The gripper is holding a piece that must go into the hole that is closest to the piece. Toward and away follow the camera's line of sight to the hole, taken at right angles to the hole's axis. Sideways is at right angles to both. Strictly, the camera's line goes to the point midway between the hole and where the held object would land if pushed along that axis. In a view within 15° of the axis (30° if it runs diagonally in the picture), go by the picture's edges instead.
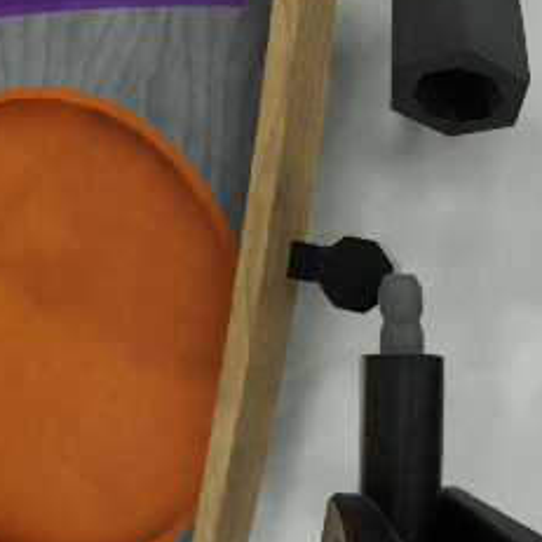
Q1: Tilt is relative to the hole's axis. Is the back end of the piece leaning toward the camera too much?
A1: No

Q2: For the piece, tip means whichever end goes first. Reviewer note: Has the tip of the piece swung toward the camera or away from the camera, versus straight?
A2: The tip has swung 13° toward the camera.

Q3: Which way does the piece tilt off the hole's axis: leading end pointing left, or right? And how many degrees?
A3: Left, 6 deg

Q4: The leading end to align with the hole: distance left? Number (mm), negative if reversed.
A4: -10.4

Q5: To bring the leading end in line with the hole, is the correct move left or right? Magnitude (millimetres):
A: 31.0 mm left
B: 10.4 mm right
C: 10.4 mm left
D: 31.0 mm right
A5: B
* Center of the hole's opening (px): (458, 96)
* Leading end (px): (400, 275)
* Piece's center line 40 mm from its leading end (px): (398, 503)
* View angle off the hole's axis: 53 deg
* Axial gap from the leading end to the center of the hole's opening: 42.5 mm
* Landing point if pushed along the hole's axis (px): (407, 82)
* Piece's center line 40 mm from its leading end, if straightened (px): (372, 504)
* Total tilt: 14 deg
